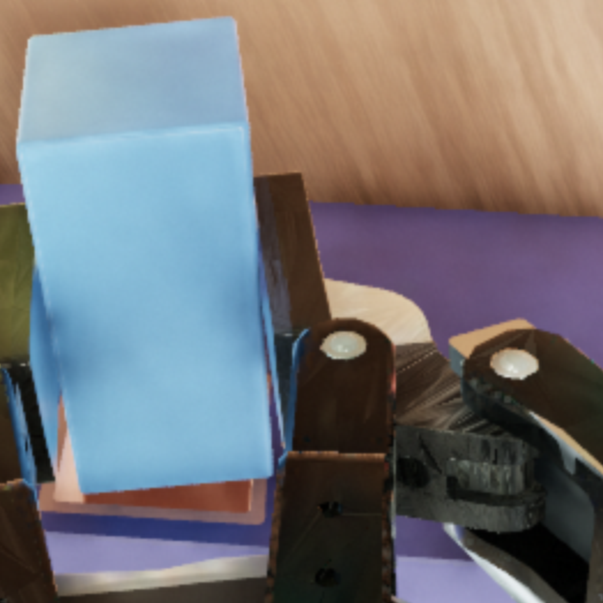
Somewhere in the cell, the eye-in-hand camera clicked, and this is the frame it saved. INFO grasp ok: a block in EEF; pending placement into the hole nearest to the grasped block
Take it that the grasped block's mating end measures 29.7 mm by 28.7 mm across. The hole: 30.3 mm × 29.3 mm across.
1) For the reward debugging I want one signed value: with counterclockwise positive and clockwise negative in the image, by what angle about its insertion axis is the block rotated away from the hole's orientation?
6°
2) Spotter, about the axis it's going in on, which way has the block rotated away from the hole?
Counterclockwise
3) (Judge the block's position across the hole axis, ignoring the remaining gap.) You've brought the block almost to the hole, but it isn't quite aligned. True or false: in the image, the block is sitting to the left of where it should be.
False
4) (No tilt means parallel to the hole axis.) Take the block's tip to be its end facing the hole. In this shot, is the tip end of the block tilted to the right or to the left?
It's tilted to the right.
